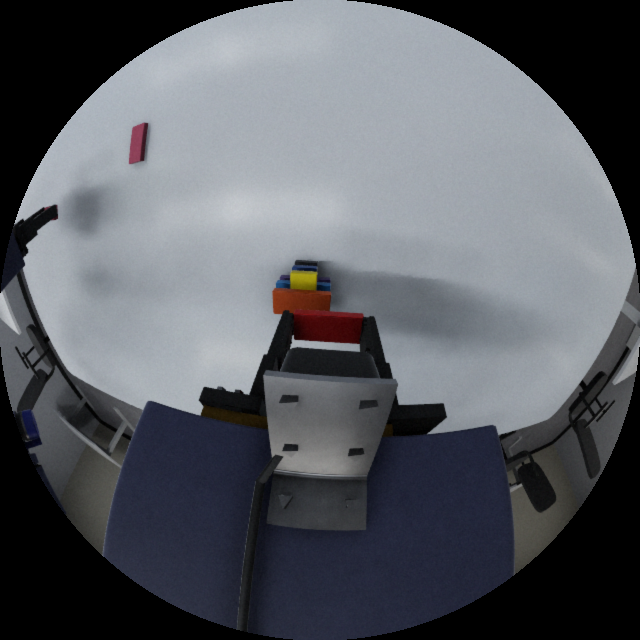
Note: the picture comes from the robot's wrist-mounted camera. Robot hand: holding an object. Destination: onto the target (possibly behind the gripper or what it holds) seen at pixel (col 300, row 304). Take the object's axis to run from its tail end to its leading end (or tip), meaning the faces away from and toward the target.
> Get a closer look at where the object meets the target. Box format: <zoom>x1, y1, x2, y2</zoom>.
<zoom>200, 220, 370, 390</zoom>
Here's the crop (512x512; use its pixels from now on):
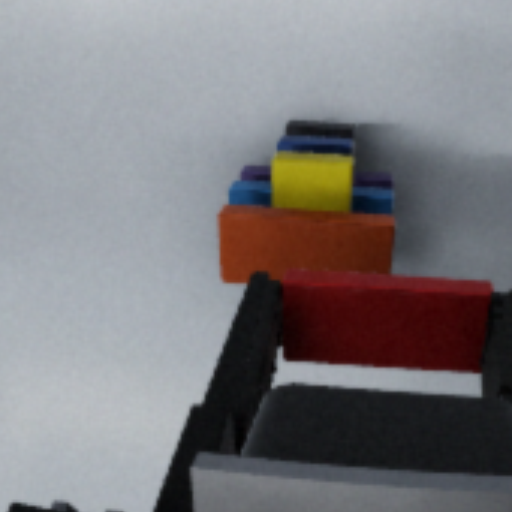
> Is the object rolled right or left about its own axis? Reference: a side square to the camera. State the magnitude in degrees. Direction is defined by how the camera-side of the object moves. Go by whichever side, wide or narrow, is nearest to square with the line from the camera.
right, 1°
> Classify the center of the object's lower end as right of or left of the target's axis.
right
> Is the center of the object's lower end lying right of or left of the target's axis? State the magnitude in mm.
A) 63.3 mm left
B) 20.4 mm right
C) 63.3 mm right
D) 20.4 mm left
B
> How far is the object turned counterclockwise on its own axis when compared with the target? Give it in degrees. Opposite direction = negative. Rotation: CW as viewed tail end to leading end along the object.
1
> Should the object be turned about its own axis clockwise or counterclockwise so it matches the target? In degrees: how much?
clockwise, 1°
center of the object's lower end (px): [386, 313]
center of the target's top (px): [304, 255]
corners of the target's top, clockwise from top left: [215, 213], [396, 225], [389, 297], [219, 284]
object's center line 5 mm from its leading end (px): [385, 326]
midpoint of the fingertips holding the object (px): [387, 312]
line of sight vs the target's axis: 29°
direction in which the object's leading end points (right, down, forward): [0.06, -0.51, 0.86]
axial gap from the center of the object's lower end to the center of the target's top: 23.8 mm
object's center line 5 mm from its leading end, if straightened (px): [386, 326]
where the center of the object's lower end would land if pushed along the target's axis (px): [388, 260]
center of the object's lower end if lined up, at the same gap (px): [290, 308]
